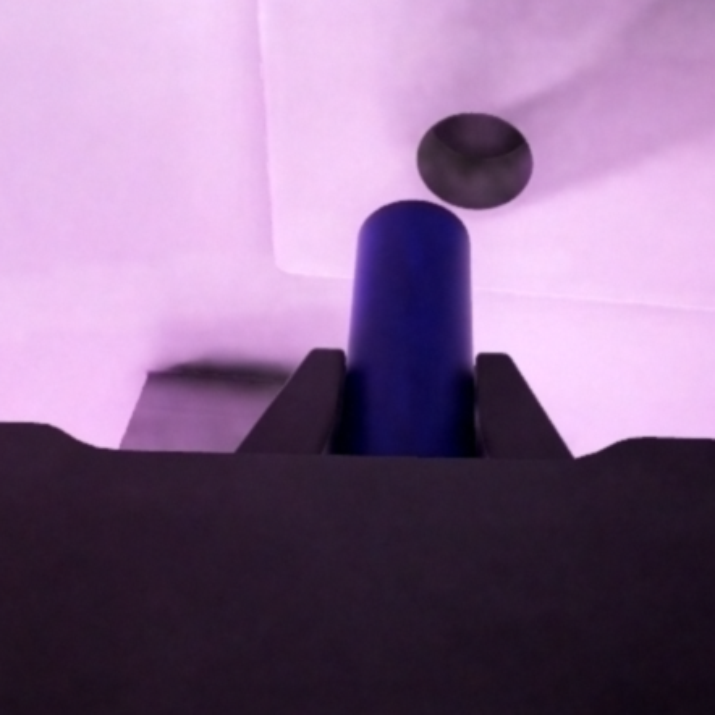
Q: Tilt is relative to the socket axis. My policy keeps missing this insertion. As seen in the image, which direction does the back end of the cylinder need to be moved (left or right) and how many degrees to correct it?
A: Left, 5 degrees

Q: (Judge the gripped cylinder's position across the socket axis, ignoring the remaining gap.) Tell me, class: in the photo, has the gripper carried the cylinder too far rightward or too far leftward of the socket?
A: It has carried it too far leftward.

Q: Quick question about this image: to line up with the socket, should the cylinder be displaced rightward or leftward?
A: It should be displaced rightward.

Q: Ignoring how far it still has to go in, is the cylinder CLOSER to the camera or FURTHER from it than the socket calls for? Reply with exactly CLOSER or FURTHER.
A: FURTHER
